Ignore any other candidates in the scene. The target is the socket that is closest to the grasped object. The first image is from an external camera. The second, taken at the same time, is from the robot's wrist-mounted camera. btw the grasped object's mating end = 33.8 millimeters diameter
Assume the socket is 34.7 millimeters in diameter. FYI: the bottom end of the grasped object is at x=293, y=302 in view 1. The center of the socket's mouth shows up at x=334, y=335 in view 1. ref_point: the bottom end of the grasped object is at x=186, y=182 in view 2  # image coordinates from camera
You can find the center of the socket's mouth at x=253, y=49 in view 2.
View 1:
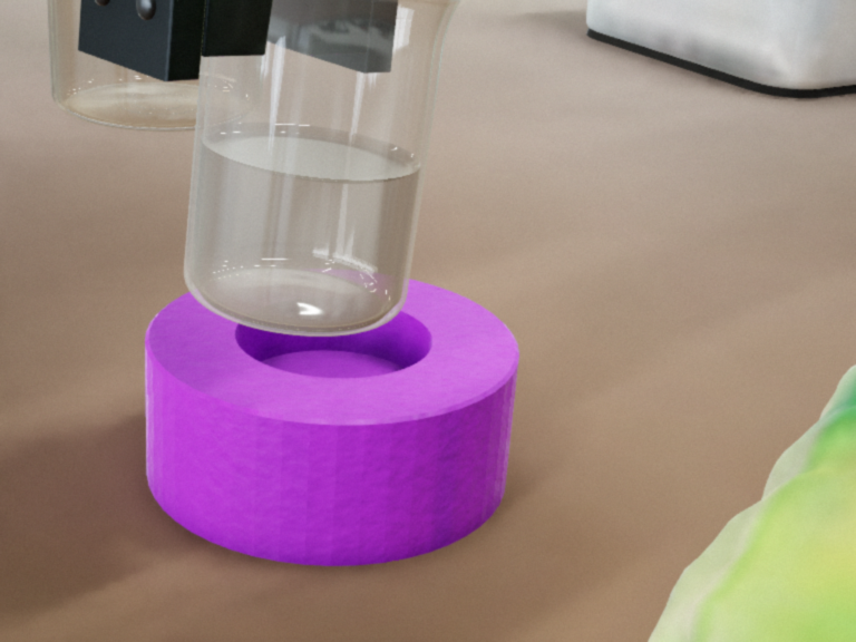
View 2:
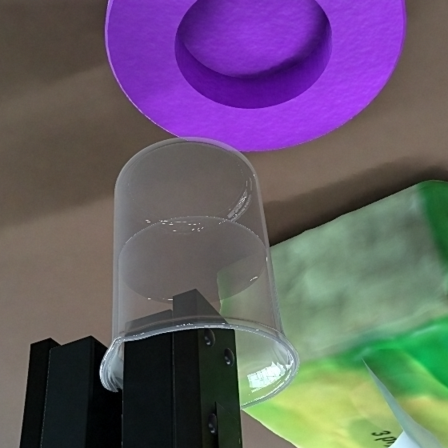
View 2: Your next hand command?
Tilt the grasped object's back end 5° left, pivoting on its leading end. Shift the grasped object 15 mm right and 24 mm toward the camera. Then slide it straight in.
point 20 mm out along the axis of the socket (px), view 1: x=339, y=228
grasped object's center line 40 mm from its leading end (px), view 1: x=324, y=39
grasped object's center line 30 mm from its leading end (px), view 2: x=194, y=287
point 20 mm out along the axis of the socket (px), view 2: x=254, y=113
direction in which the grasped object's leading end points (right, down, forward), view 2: [-0.06, -0.80, 0.60]
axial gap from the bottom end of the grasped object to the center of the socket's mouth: 17 mm
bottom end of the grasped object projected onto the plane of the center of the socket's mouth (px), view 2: x=189, y=129
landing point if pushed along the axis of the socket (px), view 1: x=290, y=405
